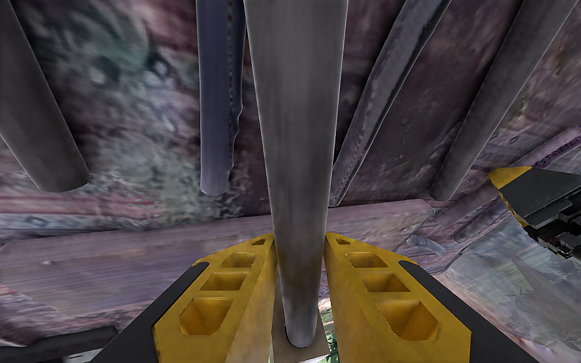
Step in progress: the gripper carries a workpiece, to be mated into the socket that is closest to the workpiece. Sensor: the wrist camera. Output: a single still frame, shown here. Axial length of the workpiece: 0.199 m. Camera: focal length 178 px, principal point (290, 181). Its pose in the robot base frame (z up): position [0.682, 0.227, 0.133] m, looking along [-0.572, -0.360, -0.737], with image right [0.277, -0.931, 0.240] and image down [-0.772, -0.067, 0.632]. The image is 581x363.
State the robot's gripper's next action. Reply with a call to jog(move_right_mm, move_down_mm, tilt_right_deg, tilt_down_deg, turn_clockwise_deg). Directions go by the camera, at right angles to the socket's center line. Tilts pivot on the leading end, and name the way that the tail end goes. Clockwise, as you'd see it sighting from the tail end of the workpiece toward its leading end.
jog(0.2, -1.6, 9, 6, 0)
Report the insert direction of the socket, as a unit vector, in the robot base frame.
[-0.99, -0.17, 0.00]
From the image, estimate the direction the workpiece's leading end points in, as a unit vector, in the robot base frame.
[-0.95, -0.29, 0.14]
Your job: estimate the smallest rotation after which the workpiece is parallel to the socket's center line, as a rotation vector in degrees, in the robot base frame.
[1, -8, -7]
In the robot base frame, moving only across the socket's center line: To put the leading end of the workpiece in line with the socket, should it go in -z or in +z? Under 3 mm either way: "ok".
ok
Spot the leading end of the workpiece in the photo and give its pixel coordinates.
(300, 329)
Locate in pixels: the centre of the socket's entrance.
(299, 328)
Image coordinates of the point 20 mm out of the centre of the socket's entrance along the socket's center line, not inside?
(303, 321)
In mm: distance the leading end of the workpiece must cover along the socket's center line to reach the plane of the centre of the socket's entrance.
Hard to tell when looking along the axis: probably 0 to 14 mm. A side view would settle it.
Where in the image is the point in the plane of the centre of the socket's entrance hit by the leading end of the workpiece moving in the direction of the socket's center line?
(299, 330)
